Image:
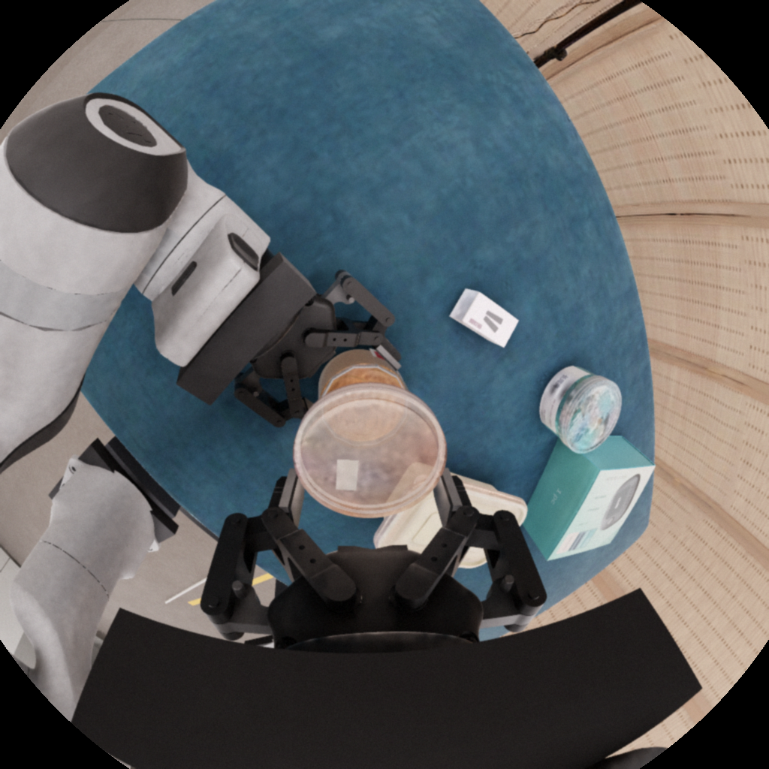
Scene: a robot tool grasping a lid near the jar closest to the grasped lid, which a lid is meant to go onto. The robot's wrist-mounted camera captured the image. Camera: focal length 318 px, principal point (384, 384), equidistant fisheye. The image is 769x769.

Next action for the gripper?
Swing the lid's rear end 6 deg to the right, pivoting on its leading end. Move the lid 4.8 mm to the right and 18.5 mm further from the camera. Then guide it straight on.
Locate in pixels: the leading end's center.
(369, 451)
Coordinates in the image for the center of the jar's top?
(365, 408)
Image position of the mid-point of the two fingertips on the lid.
(369, 476)
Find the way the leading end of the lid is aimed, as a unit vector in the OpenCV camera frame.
[-0.06, -0.35, 0.93]
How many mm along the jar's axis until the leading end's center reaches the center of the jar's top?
98.5 mm
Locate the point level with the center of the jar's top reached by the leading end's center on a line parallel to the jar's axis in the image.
(355, 390)
